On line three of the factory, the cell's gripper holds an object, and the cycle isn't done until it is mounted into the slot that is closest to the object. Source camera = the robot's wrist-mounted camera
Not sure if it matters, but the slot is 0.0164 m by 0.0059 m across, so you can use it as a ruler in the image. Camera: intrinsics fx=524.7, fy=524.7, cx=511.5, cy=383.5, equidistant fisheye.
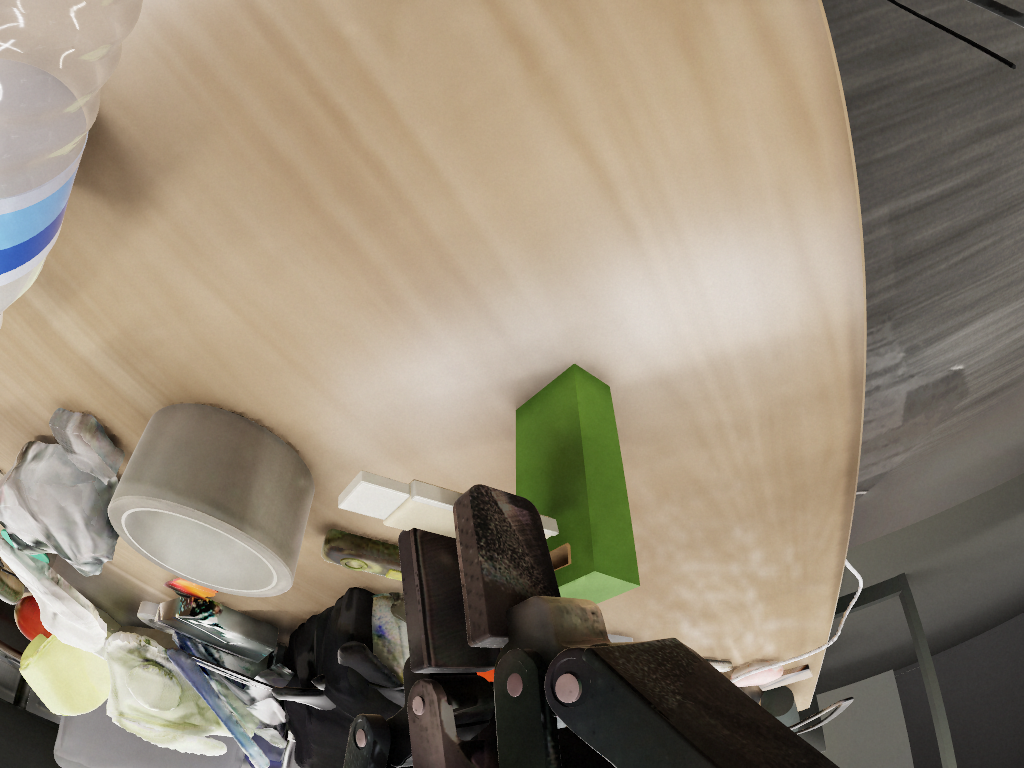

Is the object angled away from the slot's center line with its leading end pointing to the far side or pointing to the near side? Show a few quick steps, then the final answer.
If it were straight, the object would be seen about 53° from end-on
It's seen about 48° from end-on
Its rear end leans 53 - 48 = 5° to the near side, so its leading end points to the far side
So: Far side

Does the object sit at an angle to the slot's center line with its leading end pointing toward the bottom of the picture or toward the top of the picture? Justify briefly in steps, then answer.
Leading end at [538, 538]
50 mm back along its center line: [371, 496]
If it were straight, that would be at [373, 469]
The difference has a component of 25.3 px toward the bottom of the picture
At about 4.43 px/mm, that's 25.3 / 4.43 = 5.7 mm
Its rear end leans asin(5.7 / 50) = 7° that way, so its leading end points toward the top of the picture
So: Up

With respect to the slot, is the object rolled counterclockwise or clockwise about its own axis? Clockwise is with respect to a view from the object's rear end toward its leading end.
Counterclockwise

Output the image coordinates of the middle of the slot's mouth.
[547, 563]

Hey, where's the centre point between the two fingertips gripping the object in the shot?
[465, 515]

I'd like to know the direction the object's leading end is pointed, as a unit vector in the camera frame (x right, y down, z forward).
[0.76, 0.34, 0.56]

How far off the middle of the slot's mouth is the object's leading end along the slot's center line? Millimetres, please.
6.8 mm
